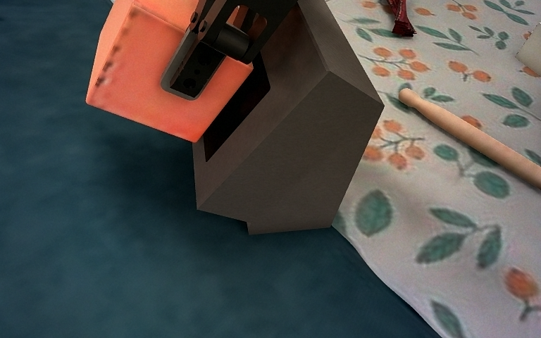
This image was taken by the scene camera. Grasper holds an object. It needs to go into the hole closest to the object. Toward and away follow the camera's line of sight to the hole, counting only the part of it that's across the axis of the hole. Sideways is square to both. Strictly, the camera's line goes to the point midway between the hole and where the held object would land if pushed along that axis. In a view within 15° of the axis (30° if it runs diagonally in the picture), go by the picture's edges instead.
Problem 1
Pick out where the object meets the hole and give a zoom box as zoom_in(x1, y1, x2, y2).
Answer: zoom_in(80, 10, 320, 250)
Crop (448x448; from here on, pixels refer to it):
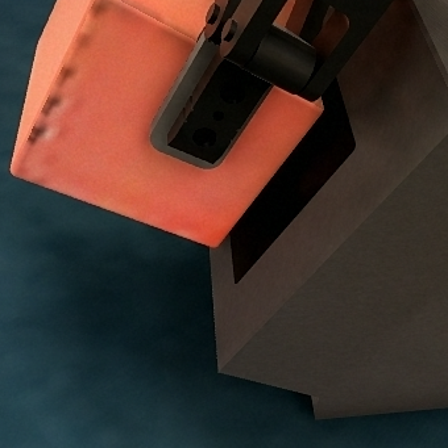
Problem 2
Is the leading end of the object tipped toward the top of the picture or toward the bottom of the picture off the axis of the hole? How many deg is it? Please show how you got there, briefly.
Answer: Leading end at [257, 119]
50 mm back along its center line: [120, 51]
If it were straight, that would be at [121, 50]
The difference has a component of 1.1 px toward the bottom of the picture
At about 3.24 px/mm, that's 1.1 / 3.24 = 0.3 mm
Its back end leans asin(0.3 / 50) = 0° that way
Answer: 0 degrees
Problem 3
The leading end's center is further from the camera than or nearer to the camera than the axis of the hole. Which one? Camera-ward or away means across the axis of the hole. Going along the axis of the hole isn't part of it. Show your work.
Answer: Leading end at [257, 119], hole at [277, 148]
Gap along the axis ≈ 6.2 mm
Pushed straight in, it lands at [272, 126]
Its miss has a component of 13.6 px further from the camera
Scale that way ≈ 1.17 px/mm
Offset = 13.6 / 1.17 = 11.6 mm
Answer: further
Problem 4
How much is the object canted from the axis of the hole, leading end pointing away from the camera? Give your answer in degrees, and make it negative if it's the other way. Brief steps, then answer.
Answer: If it were straight, the object would be seen about 68° from end-on
It's seen about 69° from end-on
Its back end leans 69 - 68 = 1° further from the camera, so its leading end points nearer to the camera
Answer: -1
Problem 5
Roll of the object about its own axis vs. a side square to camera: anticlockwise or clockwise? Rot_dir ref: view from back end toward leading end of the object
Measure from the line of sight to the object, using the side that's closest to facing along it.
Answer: clockwise
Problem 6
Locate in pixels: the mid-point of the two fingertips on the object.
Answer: [178, 80]
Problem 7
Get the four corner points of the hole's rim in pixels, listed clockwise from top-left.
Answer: [318, 16], [356, 147], [234, 286], [221, 149]
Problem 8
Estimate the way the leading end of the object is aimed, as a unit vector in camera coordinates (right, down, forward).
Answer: [0.78, 0.29, 0.55]
